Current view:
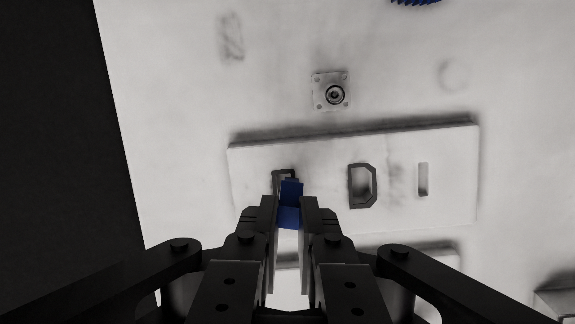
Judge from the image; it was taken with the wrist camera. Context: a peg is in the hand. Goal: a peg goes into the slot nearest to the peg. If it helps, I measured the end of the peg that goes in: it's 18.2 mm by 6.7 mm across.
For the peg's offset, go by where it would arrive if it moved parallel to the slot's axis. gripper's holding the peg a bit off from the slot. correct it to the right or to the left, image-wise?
to the left

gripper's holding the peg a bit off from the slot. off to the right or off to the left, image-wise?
to the right

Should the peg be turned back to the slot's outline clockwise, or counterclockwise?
counterclockwise

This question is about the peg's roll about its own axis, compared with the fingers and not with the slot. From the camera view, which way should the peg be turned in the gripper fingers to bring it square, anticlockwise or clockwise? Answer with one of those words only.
anticlockwise

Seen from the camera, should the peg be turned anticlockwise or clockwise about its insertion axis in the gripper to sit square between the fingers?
Anticlockwise

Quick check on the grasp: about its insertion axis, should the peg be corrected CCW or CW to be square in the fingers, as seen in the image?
CCW
